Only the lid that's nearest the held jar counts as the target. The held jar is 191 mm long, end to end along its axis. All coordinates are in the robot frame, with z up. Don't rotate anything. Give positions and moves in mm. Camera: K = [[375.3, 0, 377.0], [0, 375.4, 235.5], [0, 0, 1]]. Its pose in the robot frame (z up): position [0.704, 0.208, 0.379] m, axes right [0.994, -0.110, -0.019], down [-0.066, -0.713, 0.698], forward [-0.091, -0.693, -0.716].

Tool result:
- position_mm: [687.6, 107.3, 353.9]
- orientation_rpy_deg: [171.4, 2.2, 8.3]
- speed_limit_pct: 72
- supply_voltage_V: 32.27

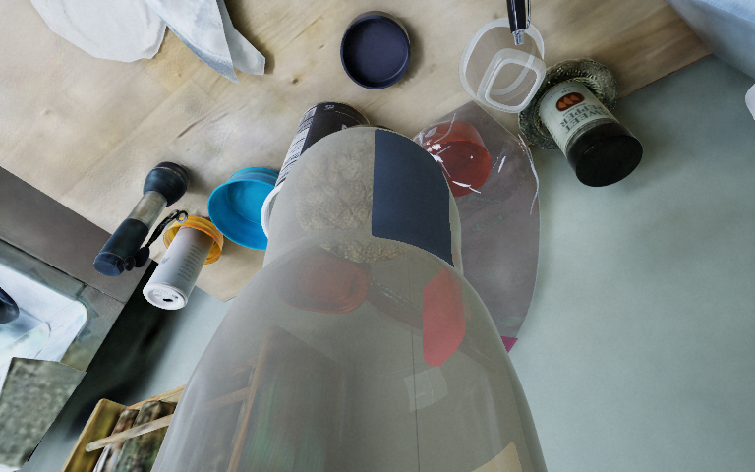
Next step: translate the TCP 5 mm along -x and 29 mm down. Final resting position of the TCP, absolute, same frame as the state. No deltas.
[682.6, 107.3, 324.9]
